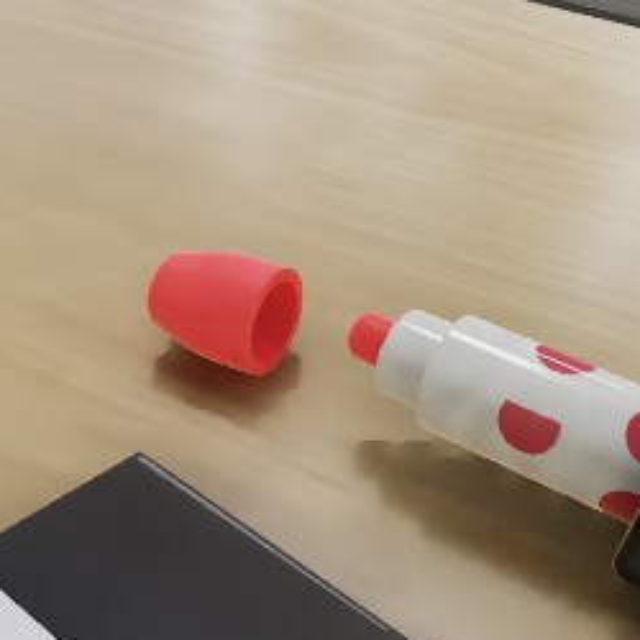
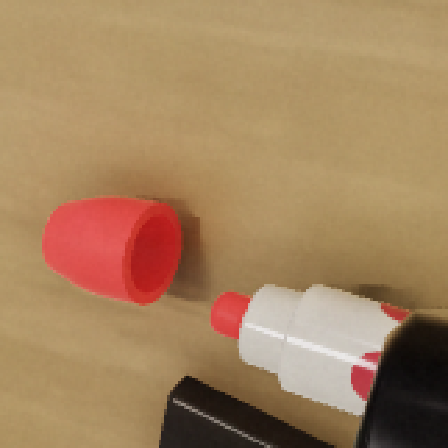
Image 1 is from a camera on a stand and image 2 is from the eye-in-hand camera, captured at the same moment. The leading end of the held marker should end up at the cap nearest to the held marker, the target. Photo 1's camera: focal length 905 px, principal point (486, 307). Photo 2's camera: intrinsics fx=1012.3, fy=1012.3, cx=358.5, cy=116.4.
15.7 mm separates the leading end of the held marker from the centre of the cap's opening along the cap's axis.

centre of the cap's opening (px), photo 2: (153, 254)
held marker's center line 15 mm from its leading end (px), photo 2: (301, 336)
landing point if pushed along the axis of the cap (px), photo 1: (260, 300)
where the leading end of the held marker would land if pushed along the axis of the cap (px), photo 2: (134, 292)
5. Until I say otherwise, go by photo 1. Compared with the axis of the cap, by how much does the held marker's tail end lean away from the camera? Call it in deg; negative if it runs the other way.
-4.6
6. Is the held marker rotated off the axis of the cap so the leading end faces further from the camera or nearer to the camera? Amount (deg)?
4.6° further
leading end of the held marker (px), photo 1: (356, 331)
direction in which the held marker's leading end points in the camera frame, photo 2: [-0.92, -0.22, 0.31]
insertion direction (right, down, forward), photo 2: [-0.92, -0.11, 0.38]
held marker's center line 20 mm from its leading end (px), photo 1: (478, 385)
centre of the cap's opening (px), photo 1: (274, 322)
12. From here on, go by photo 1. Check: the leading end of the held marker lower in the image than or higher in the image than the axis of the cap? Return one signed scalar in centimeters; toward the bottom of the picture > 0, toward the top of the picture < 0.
-0.24
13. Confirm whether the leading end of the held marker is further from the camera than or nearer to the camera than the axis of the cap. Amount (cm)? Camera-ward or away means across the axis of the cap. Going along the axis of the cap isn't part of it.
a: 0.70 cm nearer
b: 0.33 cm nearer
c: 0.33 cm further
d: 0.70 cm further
a
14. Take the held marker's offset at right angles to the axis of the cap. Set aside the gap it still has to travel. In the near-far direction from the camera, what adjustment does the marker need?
Move it farther from the camera.
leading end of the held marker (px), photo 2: (216, 309)
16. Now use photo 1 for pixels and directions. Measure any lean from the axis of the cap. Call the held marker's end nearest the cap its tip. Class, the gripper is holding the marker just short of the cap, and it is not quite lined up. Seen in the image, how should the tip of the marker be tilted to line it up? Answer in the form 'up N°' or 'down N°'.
down 5.5°
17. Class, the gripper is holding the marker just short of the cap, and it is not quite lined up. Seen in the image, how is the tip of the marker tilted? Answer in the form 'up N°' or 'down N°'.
up 5.5°
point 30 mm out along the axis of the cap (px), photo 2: (313, 285)
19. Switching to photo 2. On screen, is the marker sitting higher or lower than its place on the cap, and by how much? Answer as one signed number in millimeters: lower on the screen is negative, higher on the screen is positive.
-6.8 mm
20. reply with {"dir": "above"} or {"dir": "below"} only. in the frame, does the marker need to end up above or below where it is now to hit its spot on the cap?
{"dir": "above"}
